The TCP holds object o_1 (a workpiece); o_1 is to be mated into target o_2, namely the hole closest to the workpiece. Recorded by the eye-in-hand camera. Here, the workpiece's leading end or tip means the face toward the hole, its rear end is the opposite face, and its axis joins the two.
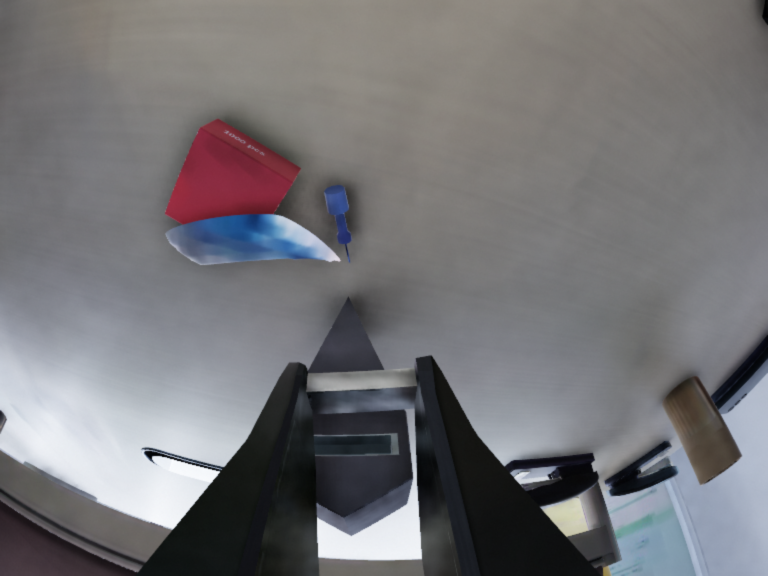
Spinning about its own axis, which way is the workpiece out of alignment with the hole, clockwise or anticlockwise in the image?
It's out anticlockwise.
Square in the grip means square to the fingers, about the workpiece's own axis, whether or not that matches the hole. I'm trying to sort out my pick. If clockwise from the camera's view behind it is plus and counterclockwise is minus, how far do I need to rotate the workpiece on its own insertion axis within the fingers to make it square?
2.7°
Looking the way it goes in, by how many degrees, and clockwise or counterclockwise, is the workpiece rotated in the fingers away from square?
It's rotated 2.7° counterclockwise away from square.
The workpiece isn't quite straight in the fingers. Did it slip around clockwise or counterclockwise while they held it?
It slipped around counterclockwise, 2.7 degrees.
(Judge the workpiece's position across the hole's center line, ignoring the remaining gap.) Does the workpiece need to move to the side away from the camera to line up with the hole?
No
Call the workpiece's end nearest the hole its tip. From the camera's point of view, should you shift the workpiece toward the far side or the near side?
The near side
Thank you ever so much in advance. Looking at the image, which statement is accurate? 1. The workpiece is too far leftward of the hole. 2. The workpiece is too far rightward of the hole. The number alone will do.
2
